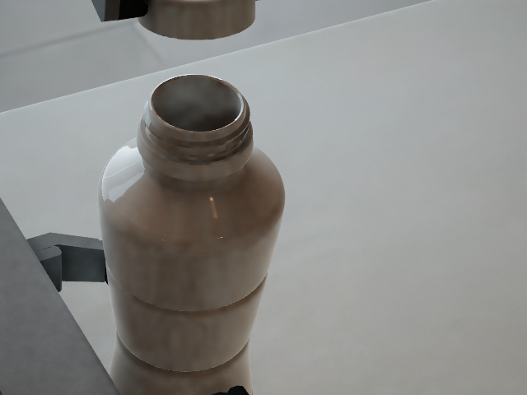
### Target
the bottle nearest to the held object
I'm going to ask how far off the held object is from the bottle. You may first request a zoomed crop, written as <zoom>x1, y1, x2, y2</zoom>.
<zoom>100, 0, 330, 230</zoom>
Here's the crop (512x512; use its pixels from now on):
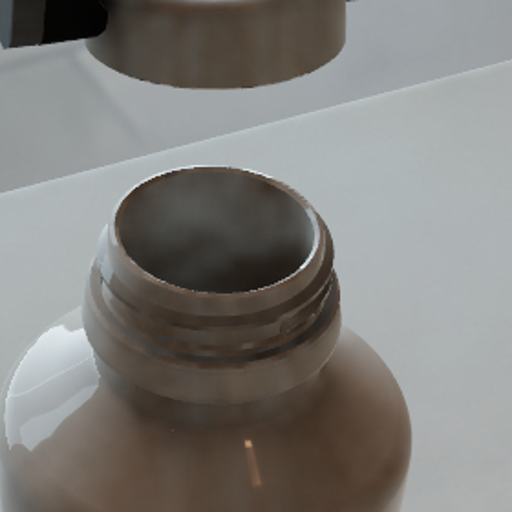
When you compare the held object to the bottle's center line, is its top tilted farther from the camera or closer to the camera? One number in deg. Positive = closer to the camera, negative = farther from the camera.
-12
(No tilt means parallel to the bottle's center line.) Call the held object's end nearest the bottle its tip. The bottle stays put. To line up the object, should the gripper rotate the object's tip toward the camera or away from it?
Rotate the tip 12° away from the camera.
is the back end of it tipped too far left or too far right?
left
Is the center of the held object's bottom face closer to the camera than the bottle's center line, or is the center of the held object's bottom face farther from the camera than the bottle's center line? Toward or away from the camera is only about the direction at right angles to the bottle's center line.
Farther
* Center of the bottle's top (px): (216, 228)
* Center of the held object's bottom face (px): (214, 37)
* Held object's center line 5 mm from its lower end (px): (214, 6)
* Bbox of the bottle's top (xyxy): [107, 162, 325, 298]
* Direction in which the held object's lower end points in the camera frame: [-0.02, 0.87, 0.50]
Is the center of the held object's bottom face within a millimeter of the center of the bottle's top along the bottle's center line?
No
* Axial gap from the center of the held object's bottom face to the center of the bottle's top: 30.5 mm
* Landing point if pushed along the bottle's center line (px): (205, 203)
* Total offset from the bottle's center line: 6.5 mm
